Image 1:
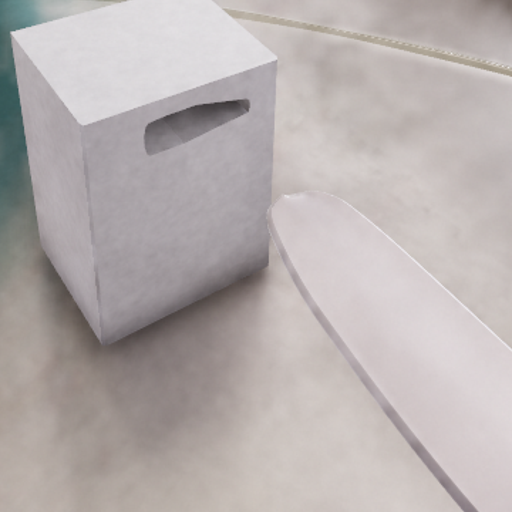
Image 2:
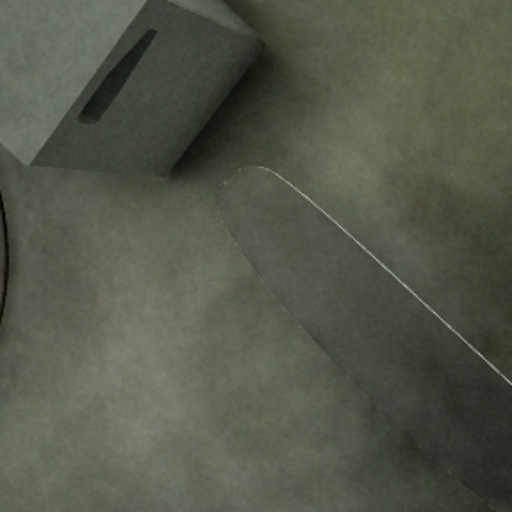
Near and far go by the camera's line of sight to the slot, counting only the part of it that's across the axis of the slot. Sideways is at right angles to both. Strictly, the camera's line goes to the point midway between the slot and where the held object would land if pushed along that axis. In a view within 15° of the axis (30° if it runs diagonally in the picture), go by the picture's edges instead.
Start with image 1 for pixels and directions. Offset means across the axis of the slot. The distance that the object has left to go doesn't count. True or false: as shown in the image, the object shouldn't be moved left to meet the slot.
False
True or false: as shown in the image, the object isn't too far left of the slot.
True
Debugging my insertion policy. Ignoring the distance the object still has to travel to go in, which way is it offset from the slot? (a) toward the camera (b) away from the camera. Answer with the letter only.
a
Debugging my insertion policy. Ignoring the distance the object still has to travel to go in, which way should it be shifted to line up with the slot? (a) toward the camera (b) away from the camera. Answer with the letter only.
b
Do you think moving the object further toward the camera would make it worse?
Yes
